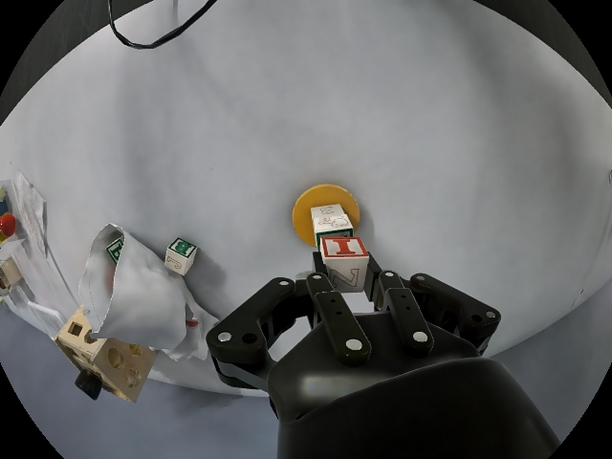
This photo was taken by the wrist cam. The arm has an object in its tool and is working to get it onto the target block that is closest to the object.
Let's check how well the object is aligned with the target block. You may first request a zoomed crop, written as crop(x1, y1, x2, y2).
crop(290, 220, 390, 320)
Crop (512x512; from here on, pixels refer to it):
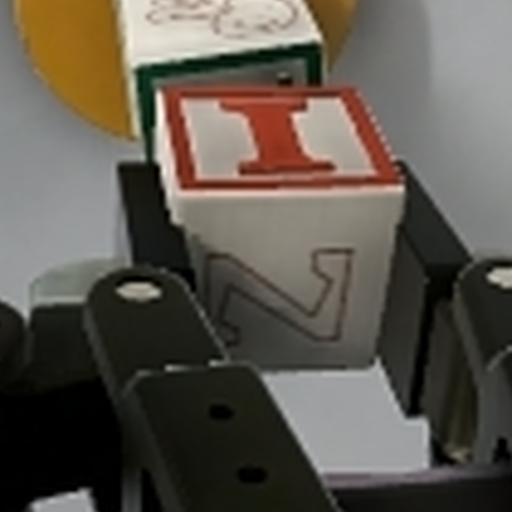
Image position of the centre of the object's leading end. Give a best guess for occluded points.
(250, 173)
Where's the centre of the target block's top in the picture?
(235, 136)
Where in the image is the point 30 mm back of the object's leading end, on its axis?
(283, 288)
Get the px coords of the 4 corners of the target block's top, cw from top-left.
(128, 63), (324, 36), (333, 203), (151, 229)
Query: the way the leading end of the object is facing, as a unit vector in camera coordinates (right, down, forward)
[-0.02, -0.41, 0.91]
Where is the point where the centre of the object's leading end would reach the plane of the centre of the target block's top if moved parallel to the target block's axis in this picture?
(243, 147)
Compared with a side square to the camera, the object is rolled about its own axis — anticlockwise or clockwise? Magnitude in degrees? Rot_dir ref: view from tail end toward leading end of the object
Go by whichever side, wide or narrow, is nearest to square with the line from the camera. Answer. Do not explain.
clockwise, 18°
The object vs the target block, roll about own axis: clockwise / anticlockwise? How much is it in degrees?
clockwise, 8°
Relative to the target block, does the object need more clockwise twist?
No.
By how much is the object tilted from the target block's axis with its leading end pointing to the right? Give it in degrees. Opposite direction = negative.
0
